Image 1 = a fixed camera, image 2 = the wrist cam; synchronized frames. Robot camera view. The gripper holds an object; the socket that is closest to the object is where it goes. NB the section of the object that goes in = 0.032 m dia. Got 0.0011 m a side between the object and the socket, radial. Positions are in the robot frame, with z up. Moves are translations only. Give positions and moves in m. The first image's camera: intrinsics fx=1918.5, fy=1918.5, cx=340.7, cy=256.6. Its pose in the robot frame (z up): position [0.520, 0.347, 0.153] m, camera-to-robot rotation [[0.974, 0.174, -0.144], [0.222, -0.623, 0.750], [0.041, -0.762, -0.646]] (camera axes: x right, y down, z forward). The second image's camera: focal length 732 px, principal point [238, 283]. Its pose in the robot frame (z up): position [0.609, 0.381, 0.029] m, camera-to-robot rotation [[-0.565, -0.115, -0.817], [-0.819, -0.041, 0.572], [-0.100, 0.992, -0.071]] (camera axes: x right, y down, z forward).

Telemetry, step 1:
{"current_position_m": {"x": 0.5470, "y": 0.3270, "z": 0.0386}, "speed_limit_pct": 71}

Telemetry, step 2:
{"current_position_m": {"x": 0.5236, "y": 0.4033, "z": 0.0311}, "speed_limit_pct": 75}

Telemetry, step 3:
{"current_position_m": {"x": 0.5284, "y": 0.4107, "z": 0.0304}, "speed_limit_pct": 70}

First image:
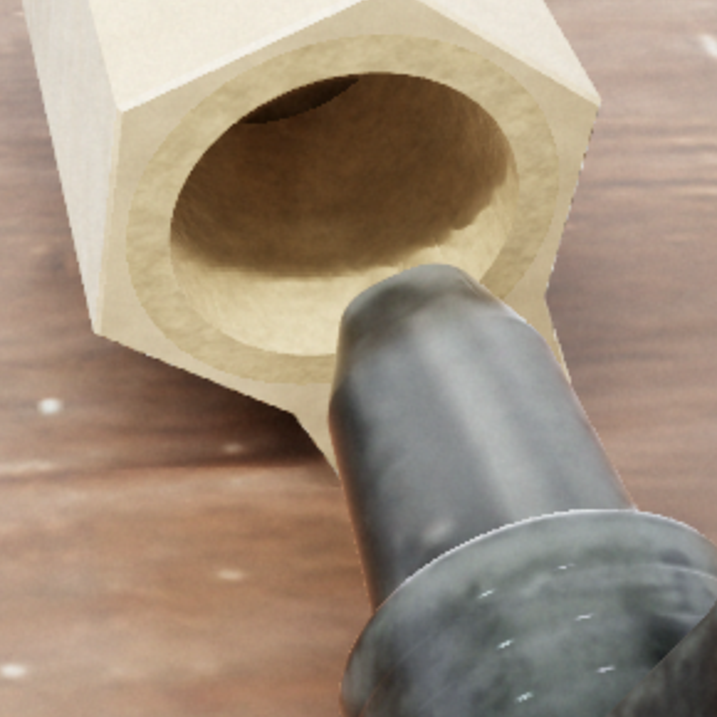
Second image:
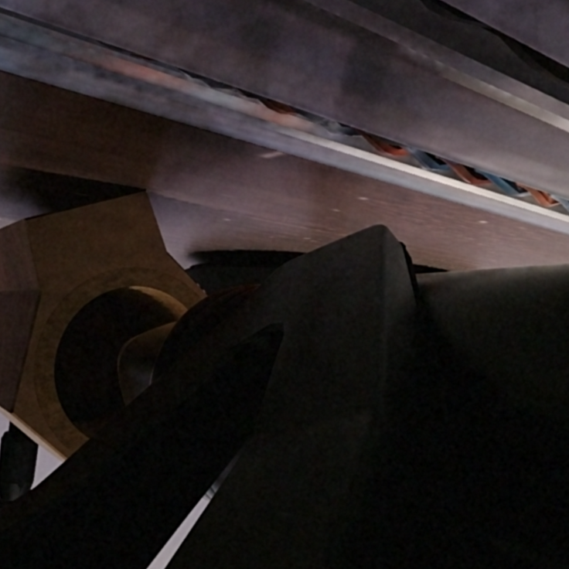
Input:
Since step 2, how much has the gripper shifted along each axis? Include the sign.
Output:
{"x": 0.0048, "y": 0.0074, "z": -0.0007}

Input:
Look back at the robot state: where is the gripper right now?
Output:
{"x": 0.5284, "y": 0.4107, "z": 0.0304}

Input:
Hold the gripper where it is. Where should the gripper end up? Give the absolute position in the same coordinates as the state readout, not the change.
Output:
{"x": 0.5284, "y": 0.4107, "z": 0.0304}
